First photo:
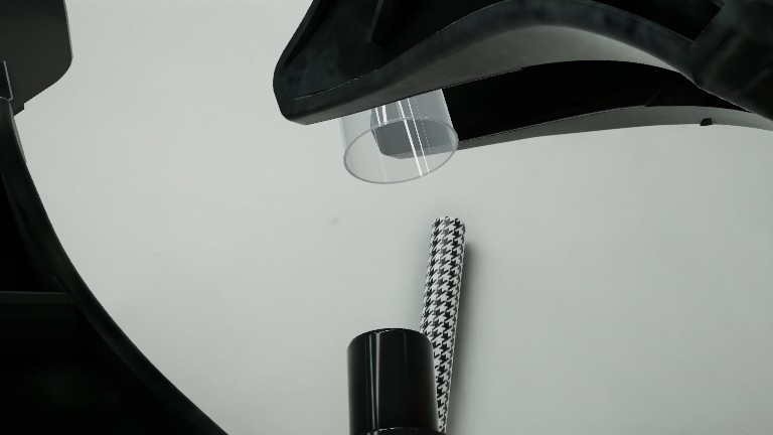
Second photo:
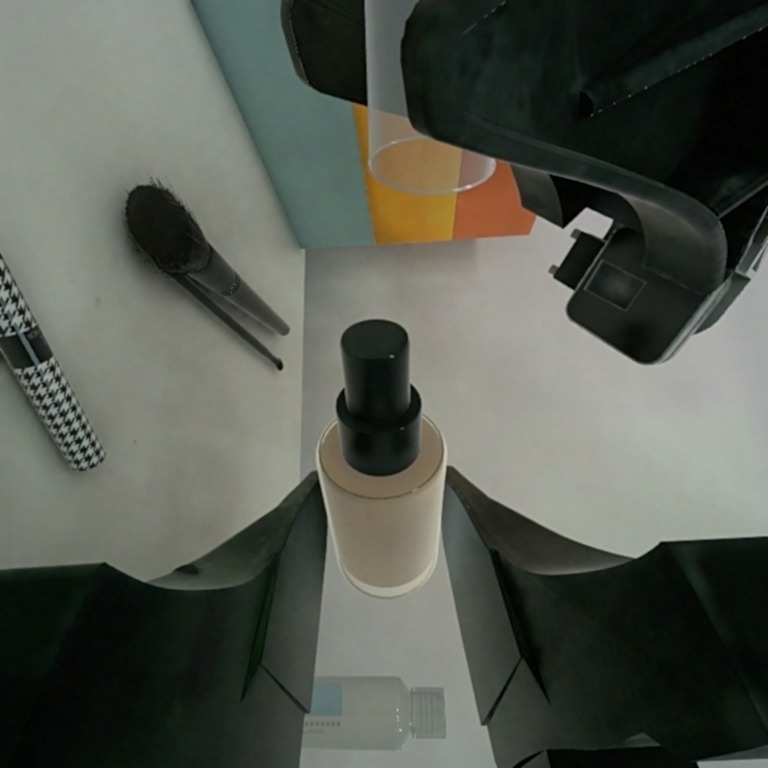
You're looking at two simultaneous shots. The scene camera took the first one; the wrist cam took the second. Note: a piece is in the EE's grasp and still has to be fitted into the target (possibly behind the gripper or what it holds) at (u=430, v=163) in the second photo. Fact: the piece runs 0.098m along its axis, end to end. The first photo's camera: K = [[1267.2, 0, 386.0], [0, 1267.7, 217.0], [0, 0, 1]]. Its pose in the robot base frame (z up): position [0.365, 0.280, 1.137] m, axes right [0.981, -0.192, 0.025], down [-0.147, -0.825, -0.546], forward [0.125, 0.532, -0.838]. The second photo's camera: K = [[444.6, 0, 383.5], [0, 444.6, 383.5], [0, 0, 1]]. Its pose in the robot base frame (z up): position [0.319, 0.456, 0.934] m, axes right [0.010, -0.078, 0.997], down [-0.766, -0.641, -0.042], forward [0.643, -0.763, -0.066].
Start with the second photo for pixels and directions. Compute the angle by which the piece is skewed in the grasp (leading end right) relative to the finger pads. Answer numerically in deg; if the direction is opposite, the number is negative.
0

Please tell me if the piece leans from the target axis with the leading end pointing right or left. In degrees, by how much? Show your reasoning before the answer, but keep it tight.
Leading end at [374, 336]
50 mm back along its center line: [382, 471]
If it were straight, that would be at [381, 452]
The difference has a component of 1.4 px right
At about 3.26 px/mm, that's 1.4 / 3.26 = 0.4 mm
Its back end leans asin(0.4 / 50) = 0° that way
So: 0 deg

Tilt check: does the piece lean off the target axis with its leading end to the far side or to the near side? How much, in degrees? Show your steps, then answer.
Leading end at [374, 336]
50 mm back along its center line: [382, 471]
If it were straight, that would be at [381, 452]
The difference has a component of 20.4 px to the near side
At about 2.87 px/mm, that's 20.4 / 2.87 = 7.1 mm
Its back end leans asin(7.1 / 50) = 8° that way, so its leading end points to the far side
So: 8 deg to the far side

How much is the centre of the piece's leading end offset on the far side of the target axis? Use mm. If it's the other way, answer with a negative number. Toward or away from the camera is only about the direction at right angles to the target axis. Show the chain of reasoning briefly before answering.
The second photo: leading end at [374, 336], target at [430, 163]
The first photo: leading end at [389, 343], target at [401, 152]
Let g be the gap along the axis, d the offset away from the second photo's camera, and s the offset to the right in the second photo
s ≈ -11.4 mm
In the second photo it looks 35.1 mm out along the axis: 0.92 g - 0.4 d - 0.03 s = 35.1
In the first photo it looks -10.4 mm across the axis (right is positive): 0.99 d + 0.16 s = -10.4
Solving: g = 34.0 mm, d = -8.7 mm
So: -8.7

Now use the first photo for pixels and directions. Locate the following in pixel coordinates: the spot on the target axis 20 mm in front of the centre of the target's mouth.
[422, 241]

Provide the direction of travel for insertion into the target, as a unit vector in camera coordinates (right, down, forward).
[-0.19, -0.85, 0.49]

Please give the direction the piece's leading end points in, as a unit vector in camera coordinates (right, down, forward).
[-0.05, -0.86, 0.51]

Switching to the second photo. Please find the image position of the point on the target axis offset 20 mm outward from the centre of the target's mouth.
[426, 259]

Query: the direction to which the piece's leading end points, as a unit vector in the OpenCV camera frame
[-0.03, -0.74, -0.67]

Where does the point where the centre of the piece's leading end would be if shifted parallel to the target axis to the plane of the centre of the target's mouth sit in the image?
[365, 188]

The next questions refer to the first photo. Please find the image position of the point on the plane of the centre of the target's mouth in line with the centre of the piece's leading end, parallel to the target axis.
[356, 190]
